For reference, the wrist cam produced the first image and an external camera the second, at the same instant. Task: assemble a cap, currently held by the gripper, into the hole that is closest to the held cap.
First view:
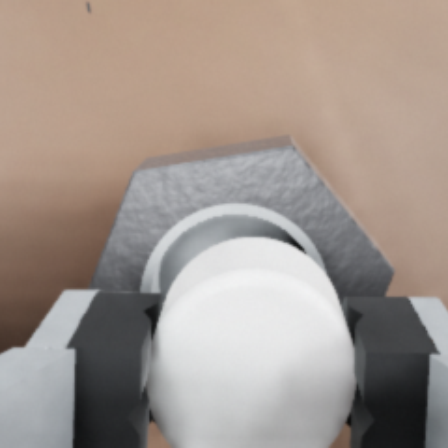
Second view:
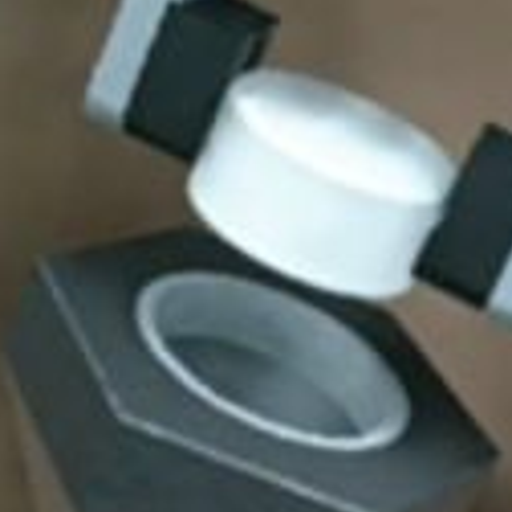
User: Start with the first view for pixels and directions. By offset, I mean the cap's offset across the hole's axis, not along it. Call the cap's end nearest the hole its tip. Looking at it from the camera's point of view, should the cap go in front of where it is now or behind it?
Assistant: behind
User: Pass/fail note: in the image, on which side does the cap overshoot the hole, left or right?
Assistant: Right
